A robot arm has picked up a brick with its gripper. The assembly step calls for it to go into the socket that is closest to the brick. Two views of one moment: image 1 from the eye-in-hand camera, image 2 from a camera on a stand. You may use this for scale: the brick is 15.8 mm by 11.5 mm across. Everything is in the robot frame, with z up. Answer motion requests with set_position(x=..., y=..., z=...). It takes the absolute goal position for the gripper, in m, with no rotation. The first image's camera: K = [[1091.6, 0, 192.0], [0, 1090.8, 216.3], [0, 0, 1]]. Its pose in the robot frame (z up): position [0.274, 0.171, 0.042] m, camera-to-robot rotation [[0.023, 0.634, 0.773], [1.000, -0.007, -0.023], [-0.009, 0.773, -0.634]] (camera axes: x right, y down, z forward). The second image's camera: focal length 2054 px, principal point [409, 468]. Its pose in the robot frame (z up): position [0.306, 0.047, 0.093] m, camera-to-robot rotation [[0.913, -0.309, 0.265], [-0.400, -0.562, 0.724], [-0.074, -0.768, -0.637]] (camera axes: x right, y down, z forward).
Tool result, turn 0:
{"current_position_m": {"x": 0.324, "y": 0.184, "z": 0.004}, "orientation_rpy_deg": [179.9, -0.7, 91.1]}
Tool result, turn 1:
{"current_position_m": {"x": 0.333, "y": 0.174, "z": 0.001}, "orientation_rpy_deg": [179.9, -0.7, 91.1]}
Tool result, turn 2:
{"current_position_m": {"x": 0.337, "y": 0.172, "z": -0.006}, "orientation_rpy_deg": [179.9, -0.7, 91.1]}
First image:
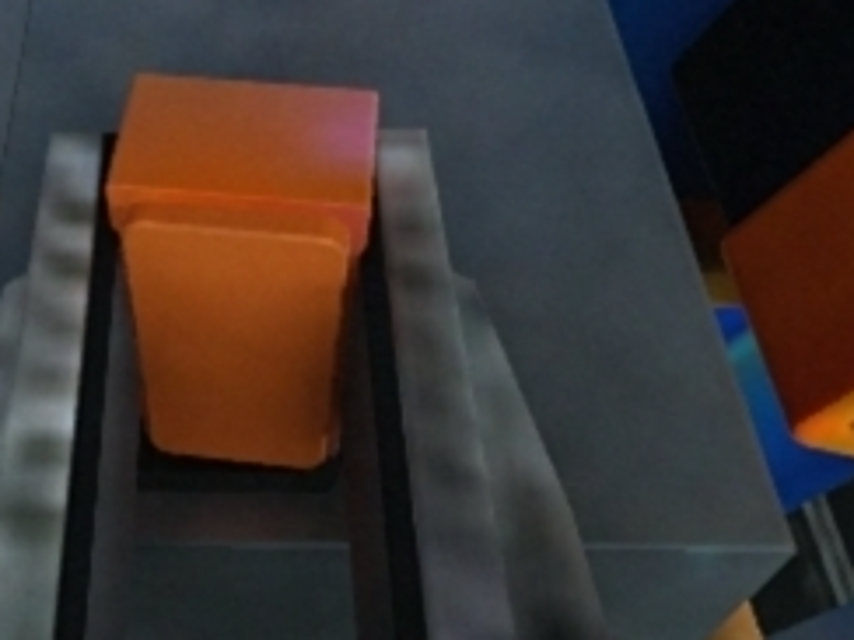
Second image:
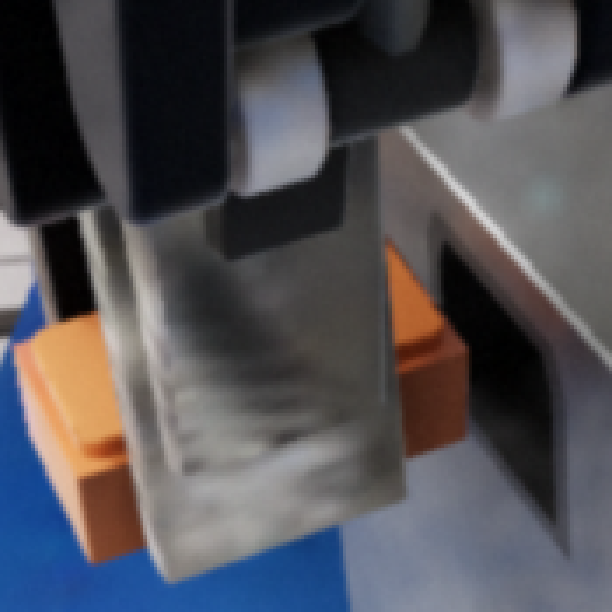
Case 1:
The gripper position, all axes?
{"x": 0.337, "y": 0.172, "z": -0.006}
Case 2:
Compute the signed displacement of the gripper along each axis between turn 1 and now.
{"x": 0.004, "y": -0.002, "z": -0.007}
